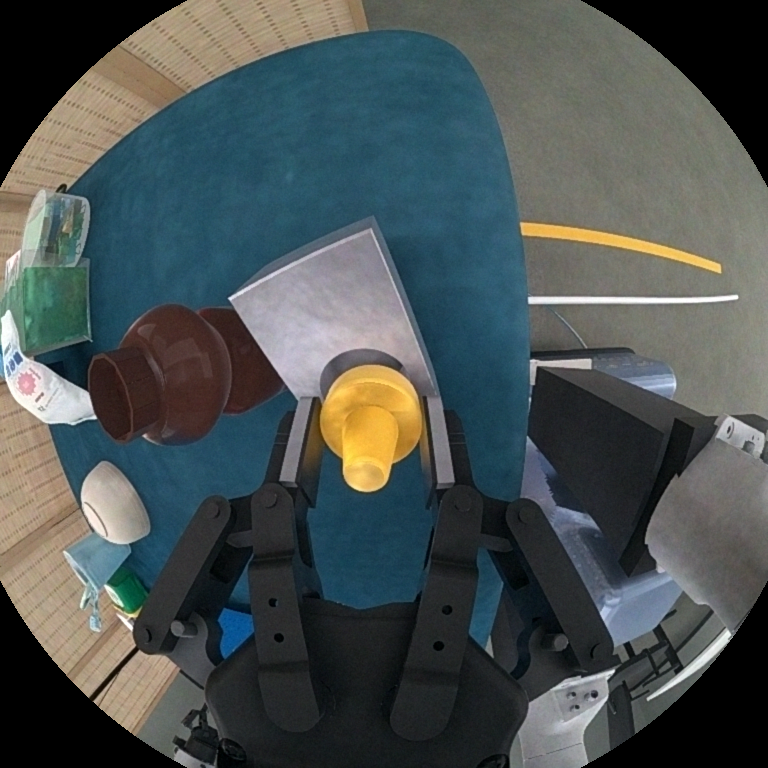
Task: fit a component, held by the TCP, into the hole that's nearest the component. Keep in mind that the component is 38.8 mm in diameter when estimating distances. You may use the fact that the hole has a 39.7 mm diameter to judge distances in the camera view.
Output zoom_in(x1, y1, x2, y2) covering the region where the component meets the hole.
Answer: zoom_in(260, 290, 510, 540)
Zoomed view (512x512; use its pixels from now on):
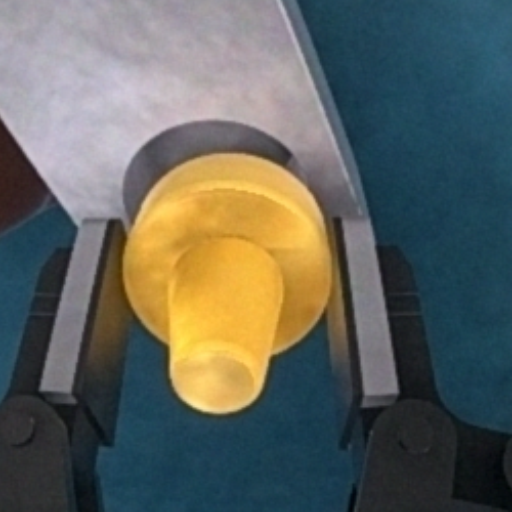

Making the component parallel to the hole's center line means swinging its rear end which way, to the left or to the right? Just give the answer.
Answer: right

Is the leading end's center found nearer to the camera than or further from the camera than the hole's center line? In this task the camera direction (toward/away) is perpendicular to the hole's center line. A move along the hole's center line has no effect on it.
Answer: further

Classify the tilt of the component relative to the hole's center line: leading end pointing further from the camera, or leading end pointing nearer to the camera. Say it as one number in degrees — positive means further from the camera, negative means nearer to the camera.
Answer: 15

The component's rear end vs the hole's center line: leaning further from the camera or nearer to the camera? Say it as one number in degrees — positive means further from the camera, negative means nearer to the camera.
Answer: -15

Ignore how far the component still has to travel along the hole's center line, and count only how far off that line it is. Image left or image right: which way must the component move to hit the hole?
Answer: Image left

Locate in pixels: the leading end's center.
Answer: (230, 239)

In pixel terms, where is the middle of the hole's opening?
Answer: (215, 200)

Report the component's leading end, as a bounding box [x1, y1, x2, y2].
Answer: [138, 151, 324, 317]

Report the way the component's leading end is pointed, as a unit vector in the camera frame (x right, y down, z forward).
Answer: [0.01, -0.39, 0.92]

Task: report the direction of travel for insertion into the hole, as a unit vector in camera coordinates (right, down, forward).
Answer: [-0.02, -0.62, 0.79]
